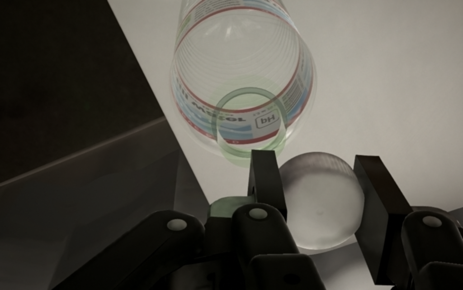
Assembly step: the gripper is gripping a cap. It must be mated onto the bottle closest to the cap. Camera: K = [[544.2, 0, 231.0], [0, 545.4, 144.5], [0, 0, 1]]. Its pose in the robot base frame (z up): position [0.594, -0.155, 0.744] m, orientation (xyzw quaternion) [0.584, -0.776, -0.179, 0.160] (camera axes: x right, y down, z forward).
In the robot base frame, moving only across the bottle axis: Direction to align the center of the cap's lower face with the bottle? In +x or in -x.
+x
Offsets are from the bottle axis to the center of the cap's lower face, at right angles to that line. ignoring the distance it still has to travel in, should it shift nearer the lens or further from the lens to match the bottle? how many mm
nearer the lens, 7.8 mm
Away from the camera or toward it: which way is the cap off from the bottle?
away
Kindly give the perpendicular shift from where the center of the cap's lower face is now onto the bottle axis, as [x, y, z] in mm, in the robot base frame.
[8.2, 15.0, 0.0]
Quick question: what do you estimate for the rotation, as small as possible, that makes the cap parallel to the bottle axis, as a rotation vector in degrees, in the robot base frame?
[0, -5, 0]
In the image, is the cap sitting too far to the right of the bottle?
Yes
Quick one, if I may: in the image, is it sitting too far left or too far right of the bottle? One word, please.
right
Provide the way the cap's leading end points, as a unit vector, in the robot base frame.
[-0.08, 0.00, -1.00]
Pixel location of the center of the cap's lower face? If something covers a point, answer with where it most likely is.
(313, 193)
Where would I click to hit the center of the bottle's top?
(249, 124)
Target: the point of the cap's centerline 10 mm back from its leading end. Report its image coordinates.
(318, 209)
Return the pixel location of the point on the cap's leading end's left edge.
(269, 203)
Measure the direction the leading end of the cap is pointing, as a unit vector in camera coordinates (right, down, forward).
[-0.01, -0.39, 0.92]
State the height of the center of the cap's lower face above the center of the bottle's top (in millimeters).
40.3
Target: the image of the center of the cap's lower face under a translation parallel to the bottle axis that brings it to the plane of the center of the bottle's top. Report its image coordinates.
(294, 133)
